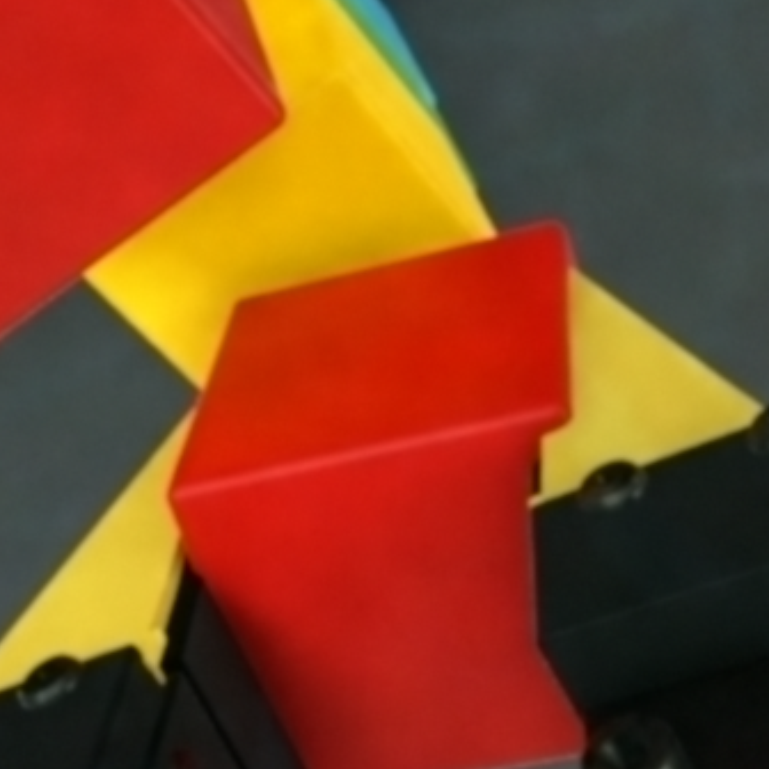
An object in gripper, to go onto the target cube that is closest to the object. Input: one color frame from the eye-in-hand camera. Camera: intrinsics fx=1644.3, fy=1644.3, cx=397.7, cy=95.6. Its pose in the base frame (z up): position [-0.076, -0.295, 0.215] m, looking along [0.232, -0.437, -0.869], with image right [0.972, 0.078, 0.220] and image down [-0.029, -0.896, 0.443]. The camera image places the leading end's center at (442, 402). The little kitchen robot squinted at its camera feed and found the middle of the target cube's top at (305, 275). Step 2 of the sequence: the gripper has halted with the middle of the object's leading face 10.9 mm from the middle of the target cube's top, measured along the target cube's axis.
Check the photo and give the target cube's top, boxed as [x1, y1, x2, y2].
[67, 64, 524, 463]
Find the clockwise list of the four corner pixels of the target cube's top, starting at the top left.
(67, 266), (344, 64), (524, 283), (270, 463)
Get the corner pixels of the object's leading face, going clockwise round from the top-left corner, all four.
(230, 295), (561, 214), (649, 505), (335, 570)
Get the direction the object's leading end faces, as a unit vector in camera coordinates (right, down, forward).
[0.08, -0.36, 0.93]
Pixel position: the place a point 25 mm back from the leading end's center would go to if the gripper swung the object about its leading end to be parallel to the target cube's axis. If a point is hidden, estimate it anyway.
(523, 601)
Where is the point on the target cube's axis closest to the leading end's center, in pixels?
(327, 343)
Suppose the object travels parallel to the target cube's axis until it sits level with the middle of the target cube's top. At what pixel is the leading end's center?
(415, 332)
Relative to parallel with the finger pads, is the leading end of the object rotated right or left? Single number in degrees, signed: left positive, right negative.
0
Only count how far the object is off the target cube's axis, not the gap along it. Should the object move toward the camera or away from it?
toward
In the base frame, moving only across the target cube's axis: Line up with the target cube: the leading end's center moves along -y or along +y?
+y
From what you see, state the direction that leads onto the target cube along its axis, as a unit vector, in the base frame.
[0.00, 0.00, -1.00]
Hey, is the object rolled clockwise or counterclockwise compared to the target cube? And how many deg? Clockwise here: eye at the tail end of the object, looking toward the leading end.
clockwise, 17°
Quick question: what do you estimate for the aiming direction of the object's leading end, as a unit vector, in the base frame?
[0.30, -0.08, -0.95]
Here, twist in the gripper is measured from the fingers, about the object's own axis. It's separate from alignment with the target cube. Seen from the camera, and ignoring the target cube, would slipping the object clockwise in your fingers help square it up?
No
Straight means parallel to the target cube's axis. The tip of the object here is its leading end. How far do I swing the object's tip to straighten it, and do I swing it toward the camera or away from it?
11°, toward the camera
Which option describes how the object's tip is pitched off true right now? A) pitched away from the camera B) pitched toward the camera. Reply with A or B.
A
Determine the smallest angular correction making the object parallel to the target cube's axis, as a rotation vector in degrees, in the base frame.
[4, 18, 0]
